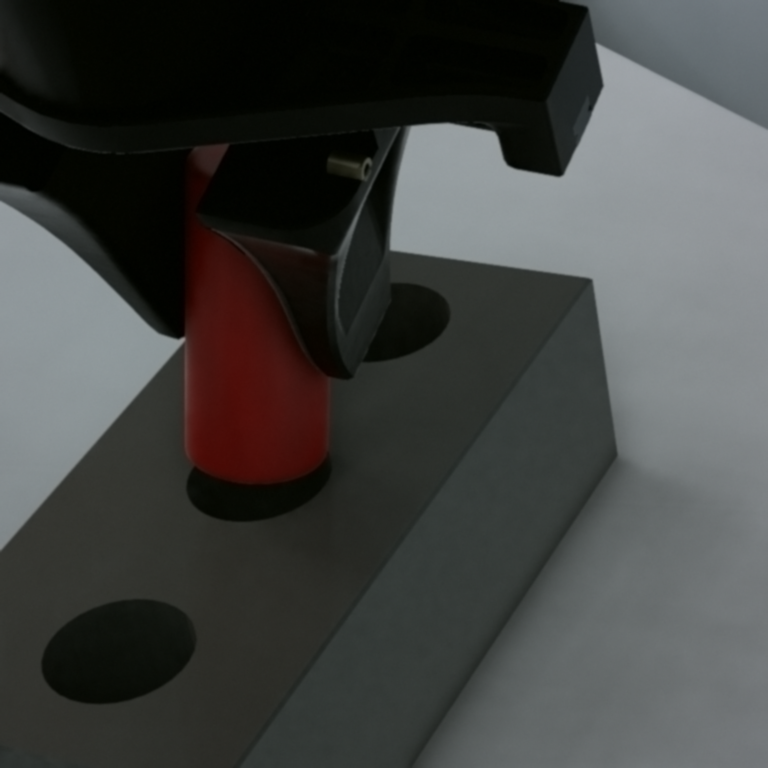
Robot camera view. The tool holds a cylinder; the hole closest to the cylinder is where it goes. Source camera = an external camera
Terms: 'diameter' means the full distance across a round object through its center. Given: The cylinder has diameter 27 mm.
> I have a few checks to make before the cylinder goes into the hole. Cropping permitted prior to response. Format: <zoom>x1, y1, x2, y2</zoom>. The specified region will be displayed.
<zoom>50, 240, 390, 580</zoom>
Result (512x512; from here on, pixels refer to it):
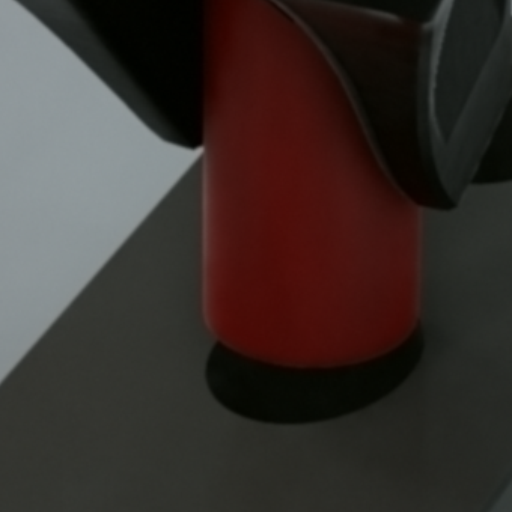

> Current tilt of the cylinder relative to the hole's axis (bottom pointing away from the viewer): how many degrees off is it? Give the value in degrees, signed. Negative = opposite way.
-6

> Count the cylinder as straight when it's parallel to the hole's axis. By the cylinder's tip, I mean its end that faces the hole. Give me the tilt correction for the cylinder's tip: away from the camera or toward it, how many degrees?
Away from the camera, 6°

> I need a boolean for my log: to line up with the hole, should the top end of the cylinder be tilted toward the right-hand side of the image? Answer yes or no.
no

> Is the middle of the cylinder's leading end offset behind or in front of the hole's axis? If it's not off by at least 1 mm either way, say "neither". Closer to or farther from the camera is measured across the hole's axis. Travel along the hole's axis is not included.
neither

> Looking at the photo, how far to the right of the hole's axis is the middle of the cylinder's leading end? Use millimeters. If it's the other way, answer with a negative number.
0.5
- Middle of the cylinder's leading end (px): (311, 319)
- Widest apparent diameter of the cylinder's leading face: 215 px
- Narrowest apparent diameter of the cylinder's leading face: 102 px
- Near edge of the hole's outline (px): (330, 419)
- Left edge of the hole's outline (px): (205, 380)
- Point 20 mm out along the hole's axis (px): (285, 226)
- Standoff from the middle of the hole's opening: 5.5 mm
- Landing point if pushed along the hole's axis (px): (319, 354)
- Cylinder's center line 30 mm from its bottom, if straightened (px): (265, 124)
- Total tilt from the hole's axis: 14 degrees
